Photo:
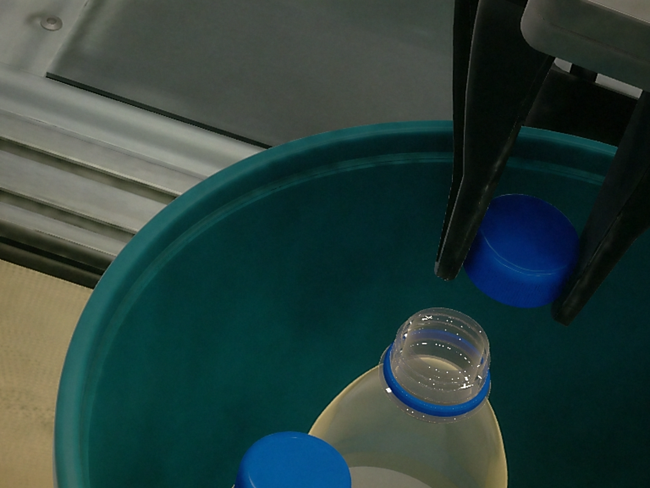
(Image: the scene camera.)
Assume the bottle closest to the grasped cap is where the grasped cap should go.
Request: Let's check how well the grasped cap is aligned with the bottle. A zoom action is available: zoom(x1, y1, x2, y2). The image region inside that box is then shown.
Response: zoom(310, 100, 640, 430)
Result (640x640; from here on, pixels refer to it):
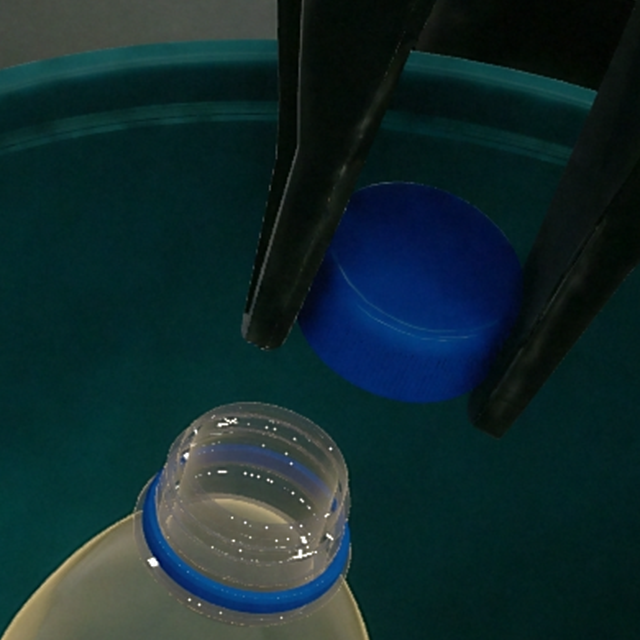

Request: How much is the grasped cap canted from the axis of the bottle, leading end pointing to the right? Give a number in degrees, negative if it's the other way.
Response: -5

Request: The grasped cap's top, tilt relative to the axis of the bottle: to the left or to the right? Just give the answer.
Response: right

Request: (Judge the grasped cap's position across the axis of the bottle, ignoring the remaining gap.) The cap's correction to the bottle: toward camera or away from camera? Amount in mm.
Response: Toward camera, 9 mm.

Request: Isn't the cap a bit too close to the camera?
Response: No

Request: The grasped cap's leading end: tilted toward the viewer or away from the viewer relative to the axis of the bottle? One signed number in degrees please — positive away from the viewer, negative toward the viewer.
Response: 4
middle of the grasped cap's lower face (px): (397, 316)
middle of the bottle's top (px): (264, 464)
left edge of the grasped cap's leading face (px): (295, 276)
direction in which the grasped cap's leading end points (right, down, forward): [-0.23, 0.62, 0.75]
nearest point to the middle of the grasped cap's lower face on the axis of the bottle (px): (306, 332)
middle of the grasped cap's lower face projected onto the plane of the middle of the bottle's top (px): (353, 447)
